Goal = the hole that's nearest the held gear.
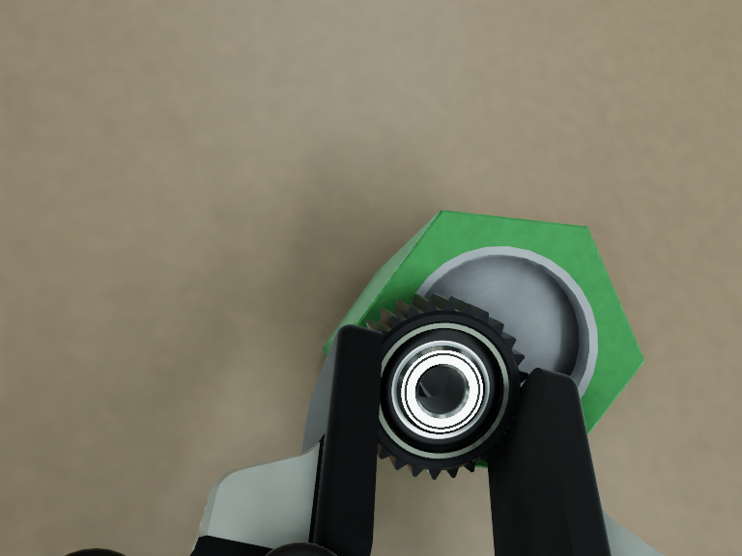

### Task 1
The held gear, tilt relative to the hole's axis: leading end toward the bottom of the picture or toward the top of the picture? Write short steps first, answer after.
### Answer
Leading end at (426, 375)
10 mm back along its center line: (439, 388)
If it were straight, that would be at (429, 384)
The difference has a component of 3.6 px toward the bottom of the picture
At about 6.26 px/mm, that's 3.6 / 6.26 = 0.6 mm
Its tail end leans asin(0.6 / 10) = 3° that way, so its leading end points toward the top of the picture
Answer: Up
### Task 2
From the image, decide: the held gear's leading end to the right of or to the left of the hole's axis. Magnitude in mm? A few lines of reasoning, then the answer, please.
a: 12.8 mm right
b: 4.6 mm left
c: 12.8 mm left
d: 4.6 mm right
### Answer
Leading end at (426, 375), hole at (499, 344)
Gap along the axis ≈ 2.3 mm
Pushed straight in, it lands at (425, 373)
Its miss has a component of 73.6 px to the left
Scale that way ≈ 5.75 px/mm
Offset = 73.6 / 5.75 = 12.8 mm
Answer: c
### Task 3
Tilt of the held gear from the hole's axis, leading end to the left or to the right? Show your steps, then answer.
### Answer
Leading end at (426, 375)
10 mm back along its center line: (439, 388)
If it were straight, that would be at (429, 384)
The difference has a component of 10.5 px to the right
At about 6.31 px/mm, that's 10.5 / 6.31 = 1.7 mm
Its tail end leans asin(1.7 / 10) = 10° that way, so its leading end points to the left
Answer: Left
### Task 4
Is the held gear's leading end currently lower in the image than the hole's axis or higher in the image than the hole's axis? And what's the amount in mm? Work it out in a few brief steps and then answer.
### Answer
Leading end at (426, 375), hole at (499, 344)
Gap along the axis ≈ 2.3 mm
Pushed straight in, it lands at (425, 373)
Its miss has a component of 29.4 px toward the bottom of the picture
Scale that way ≈ 5.71 px/mm
Offset = 29.4 / 5.71 = 5.1 mm
Answer: Lower, 5.1 mm
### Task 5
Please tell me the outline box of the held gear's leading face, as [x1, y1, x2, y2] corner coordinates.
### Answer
[343, 292, 506, 456]
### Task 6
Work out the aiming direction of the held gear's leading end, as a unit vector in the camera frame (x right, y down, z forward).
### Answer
[-0.14, -0.09, 0.99]
